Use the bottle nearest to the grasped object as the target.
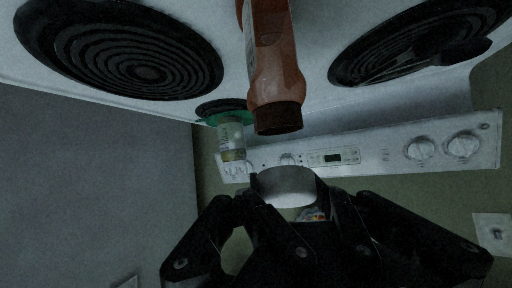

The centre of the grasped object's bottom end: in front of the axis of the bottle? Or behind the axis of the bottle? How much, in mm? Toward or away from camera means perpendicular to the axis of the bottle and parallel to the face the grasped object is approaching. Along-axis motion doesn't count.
Can't tell exactly from this view: probably between 14.0 mm in front and 10.0 mm behind. A closer look or another angle would help.

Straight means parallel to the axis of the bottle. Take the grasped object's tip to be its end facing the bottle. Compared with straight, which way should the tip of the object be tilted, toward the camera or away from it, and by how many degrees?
Toward the camera, 26°

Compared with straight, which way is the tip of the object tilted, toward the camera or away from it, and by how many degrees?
Away from the camera, 26°

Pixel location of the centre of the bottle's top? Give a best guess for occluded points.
(279, 131)

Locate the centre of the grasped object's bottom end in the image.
(284, 176)

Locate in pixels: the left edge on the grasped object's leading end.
(256, 179)

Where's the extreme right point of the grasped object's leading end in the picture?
(314, 174)

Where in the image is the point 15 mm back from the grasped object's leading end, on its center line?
(286, 192)

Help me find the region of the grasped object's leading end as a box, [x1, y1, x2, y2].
[255, 164, 314, 185]

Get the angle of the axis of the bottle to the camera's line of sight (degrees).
80 deg

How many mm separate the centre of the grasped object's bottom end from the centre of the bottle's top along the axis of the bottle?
44.0 mm

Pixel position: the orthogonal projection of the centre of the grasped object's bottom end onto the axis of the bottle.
(284, 176)

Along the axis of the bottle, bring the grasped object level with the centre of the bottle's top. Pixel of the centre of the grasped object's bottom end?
(278, 131)
